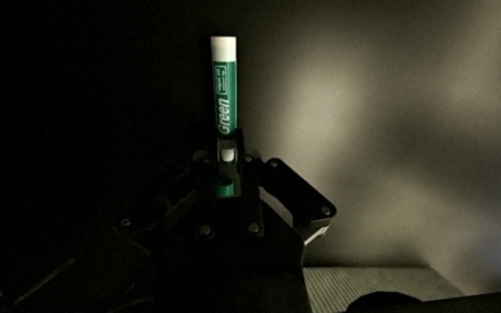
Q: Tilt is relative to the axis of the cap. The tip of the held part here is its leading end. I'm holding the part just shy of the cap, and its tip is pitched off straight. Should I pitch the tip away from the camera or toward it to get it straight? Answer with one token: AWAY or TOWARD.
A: TOWARD
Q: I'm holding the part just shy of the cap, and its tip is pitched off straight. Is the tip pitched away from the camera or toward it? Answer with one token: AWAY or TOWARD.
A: AWAY
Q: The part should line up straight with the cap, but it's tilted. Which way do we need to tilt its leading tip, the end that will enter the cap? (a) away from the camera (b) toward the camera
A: b
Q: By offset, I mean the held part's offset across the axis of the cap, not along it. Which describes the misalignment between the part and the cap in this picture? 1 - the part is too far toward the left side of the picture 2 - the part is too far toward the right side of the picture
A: 2
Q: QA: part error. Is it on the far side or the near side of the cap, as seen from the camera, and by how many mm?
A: Far side, 3 mm
